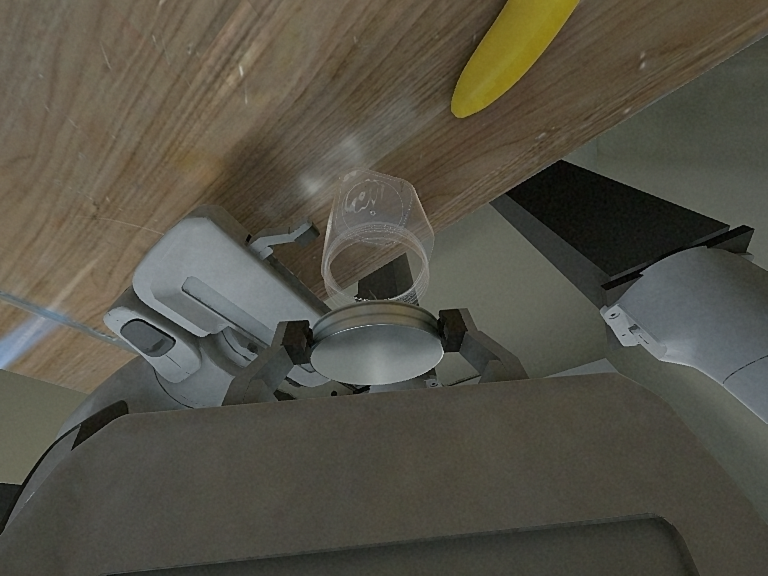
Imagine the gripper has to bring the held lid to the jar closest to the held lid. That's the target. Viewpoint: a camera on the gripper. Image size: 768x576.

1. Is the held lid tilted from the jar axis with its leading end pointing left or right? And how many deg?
left, 0.3 deg

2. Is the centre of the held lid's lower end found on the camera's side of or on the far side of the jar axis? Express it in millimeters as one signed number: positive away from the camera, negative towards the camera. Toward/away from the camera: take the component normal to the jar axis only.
16.4

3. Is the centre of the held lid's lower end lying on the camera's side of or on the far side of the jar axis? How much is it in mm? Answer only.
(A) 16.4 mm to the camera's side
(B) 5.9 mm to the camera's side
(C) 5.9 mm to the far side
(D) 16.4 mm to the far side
D

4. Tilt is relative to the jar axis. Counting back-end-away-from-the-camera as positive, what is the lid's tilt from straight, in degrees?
8.0 degrees

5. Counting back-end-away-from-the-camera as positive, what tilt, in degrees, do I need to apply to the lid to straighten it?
-8.0 degrees

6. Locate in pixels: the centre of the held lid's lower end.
(376, 339)

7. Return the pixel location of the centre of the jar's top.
(377, 284)

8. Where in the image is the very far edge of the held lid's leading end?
(378, 366)

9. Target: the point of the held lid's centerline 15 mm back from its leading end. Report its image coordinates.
(377, 360)

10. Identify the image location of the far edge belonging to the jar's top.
(379, 319)

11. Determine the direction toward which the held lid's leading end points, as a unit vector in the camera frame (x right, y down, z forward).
[-0.07, -0.75, 0.66]

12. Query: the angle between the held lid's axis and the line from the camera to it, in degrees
60.4 deg

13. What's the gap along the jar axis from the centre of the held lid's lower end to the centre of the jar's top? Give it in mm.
36.8 mm

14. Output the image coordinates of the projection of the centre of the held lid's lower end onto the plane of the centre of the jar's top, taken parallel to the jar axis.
(374, 300)

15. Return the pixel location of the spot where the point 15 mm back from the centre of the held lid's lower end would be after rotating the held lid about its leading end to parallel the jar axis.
(377, 359)
